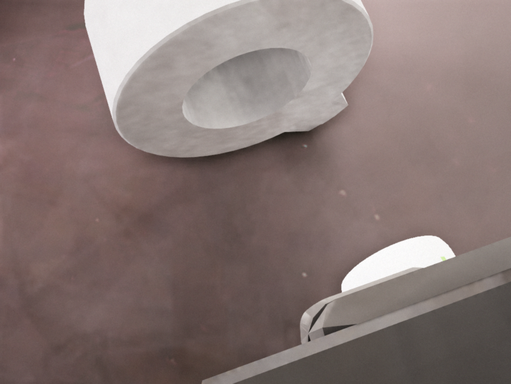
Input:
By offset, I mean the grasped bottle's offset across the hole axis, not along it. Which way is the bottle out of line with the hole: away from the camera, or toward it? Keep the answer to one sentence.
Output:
It is out of line away from the camera.
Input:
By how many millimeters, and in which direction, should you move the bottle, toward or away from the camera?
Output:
21.9 mm toward the camera
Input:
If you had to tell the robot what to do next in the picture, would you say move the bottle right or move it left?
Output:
I'd say move it left.
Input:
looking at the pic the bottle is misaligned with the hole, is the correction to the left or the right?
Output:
to the left
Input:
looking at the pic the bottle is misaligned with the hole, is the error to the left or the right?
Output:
to the right
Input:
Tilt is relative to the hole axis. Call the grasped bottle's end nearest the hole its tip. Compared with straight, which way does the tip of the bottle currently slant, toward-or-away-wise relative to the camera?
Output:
Away from the camera
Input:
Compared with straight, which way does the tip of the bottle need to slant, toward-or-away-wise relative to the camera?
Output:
Toward the camera
